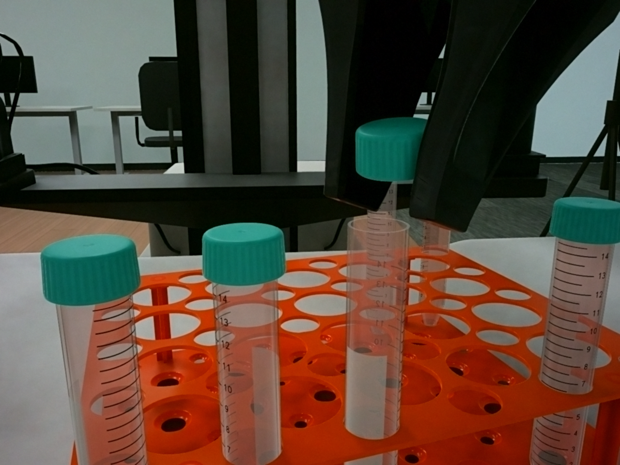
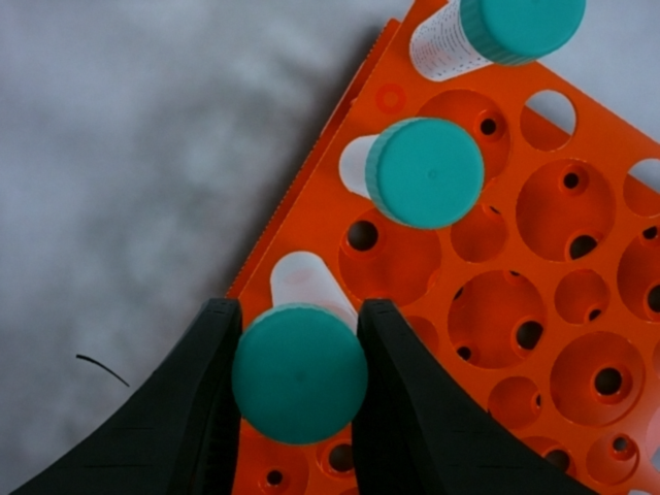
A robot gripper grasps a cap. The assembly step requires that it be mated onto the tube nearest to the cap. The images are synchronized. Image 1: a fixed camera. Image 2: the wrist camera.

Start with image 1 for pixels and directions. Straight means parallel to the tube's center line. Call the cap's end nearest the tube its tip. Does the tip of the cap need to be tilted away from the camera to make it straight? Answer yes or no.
no
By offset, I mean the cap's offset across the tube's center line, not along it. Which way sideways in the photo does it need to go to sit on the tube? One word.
left
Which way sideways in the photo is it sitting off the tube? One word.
right
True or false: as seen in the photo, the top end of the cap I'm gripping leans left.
True
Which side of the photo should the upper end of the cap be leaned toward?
The right.
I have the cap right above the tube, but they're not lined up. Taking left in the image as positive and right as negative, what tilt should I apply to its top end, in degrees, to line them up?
-4°
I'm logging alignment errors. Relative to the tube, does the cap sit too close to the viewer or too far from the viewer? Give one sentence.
It sits too close to the viewer.
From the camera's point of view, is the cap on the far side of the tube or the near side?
The near side
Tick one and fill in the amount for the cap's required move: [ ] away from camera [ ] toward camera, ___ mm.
Away from camera, 3.9 mm
